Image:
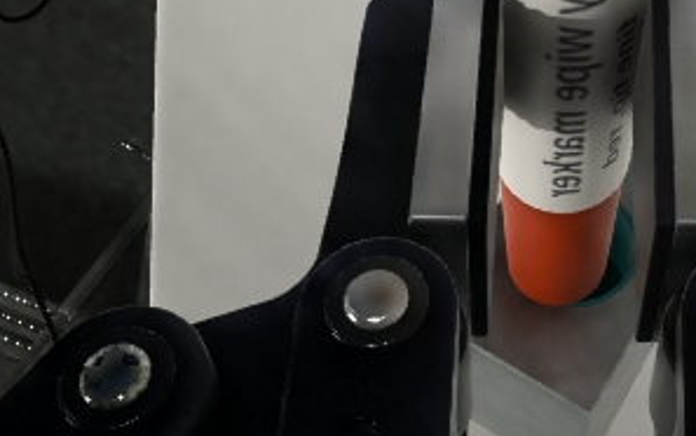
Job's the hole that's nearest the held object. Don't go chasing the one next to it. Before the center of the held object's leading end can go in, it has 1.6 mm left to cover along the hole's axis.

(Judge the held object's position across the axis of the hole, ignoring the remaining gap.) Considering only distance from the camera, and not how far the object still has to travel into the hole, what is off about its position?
It is too close to the camera
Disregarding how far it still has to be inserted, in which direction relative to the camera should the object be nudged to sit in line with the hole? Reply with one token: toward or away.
away
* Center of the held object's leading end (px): (557, 259)
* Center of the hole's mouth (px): (575, 244)
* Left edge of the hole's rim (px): (517, 240)
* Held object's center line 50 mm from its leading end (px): (565, 94)
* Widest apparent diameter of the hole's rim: 117 px
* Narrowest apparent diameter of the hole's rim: 110 px
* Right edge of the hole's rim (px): (634, 248)
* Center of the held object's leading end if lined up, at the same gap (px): (576, 240)
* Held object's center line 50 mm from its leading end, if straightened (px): (565, 95)
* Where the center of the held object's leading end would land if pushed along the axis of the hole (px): (556, 263)
